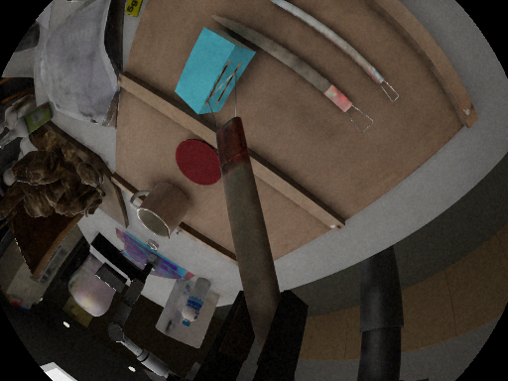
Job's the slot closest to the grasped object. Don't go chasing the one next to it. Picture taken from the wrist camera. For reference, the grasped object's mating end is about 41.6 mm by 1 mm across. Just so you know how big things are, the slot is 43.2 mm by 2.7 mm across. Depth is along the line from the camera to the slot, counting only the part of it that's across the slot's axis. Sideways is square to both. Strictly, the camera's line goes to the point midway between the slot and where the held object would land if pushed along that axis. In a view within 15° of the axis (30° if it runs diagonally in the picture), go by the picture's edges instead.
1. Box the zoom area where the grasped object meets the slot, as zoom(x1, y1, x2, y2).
zoom(140, 0, 410, 270)
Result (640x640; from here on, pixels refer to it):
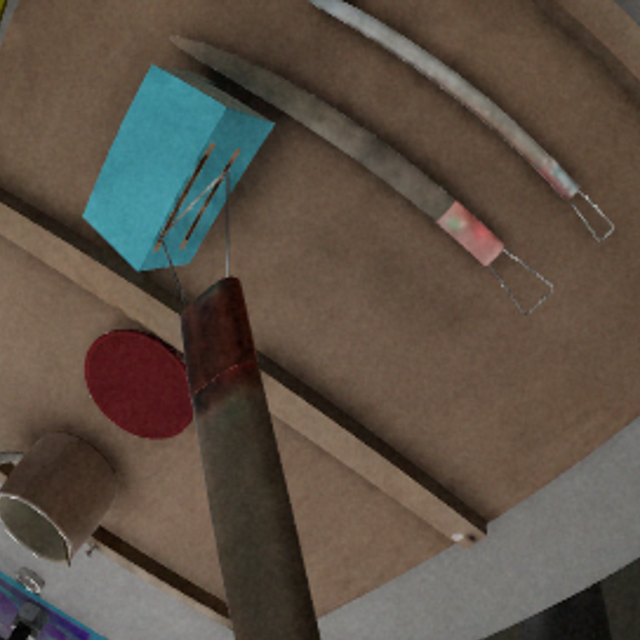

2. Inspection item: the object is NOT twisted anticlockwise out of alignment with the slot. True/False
True

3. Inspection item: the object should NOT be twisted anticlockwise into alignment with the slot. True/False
False

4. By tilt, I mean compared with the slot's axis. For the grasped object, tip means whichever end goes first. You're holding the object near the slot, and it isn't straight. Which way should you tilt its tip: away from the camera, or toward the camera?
toward

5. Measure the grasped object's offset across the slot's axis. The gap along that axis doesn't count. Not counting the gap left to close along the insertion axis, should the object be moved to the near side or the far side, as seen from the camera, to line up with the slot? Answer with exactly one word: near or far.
far

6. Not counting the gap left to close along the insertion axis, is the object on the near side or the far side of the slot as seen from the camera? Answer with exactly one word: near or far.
near

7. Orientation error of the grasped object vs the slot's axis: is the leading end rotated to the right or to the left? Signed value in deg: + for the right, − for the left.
25

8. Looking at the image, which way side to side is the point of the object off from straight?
Right

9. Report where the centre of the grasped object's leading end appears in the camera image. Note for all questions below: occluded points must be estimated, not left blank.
x=192, y=203

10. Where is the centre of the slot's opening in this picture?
x=181, y=199

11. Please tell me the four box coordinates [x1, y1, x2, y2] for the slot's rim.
[159, 154, 207, 242]

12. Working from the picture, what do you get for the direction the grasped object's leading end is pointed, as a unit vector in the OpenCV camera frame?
[-0.21, -0.94, 0.27]

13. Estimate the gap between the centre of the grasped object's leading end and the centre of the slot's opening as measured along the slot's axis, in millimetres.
7.1 mm

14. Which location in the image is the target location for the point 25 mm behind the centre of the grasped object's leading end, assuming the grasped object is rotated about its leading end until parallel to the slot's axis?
x=235, y=240

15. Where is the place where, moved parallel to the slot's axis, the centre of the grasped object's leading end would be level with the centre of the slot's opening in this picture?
x=180, y=194
